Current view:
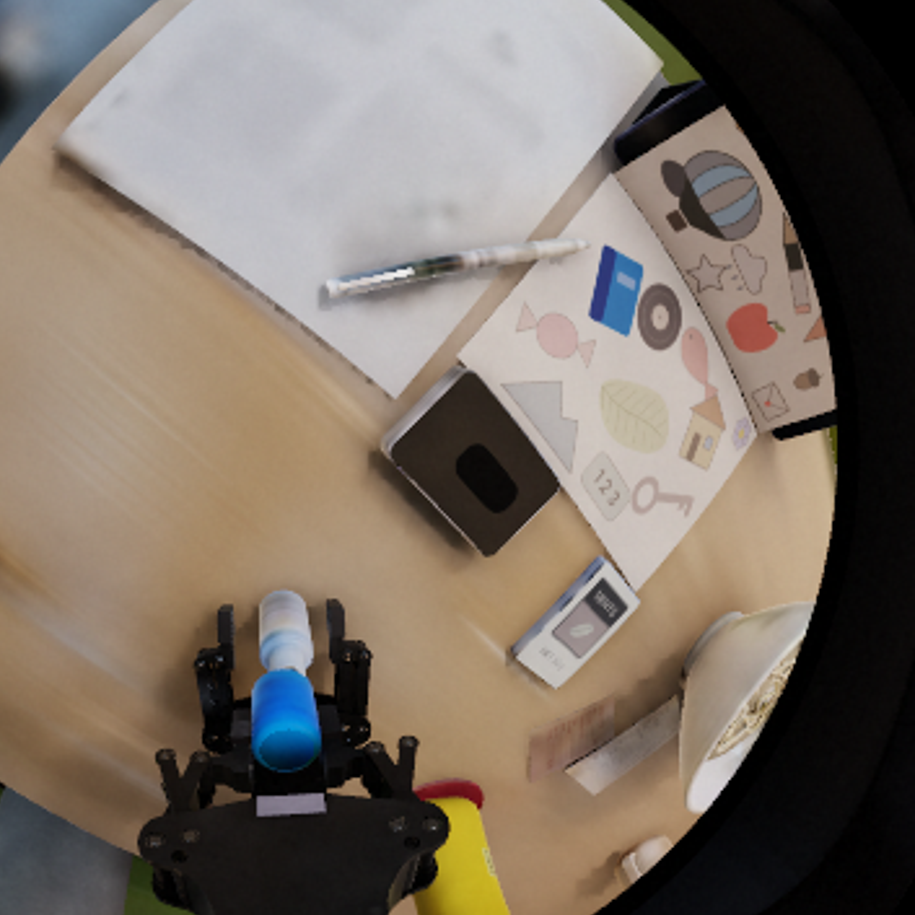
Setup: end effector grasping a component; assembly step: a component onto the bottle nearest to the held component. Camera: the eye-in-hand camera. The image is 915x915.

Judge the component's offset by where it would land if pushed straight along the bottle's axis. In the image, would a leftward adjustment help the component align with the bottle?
No
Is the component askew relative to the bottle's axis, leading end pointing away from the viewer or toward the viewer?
away
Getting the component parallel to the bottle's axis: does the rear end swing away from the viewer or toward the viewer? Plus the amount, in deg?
away, 8 deg
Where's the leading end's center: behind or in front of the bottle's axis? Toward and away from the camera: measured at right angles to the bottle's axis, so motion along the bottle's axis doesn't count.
in front
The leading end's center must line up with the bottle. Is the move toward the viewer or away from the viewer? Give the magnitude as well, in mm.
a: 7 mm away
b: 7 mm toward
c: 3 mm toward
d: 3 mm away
a
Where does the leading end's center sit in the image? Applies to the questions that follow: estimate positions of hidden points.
(282, 694)
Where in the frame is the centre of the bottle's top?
(288, 677)
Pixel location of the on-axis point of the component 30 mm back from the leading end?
(286, 738)
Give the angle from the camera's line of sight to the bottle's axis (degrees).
41 deg
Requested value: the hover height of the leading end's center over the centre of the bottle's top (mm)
19 mm
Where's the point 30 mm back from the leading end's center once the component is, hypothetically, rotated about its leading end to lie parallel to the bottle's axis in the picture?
(286, 745)
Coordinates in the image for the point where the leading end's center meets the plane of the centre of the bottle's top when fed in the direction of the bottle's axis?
(280, 666)
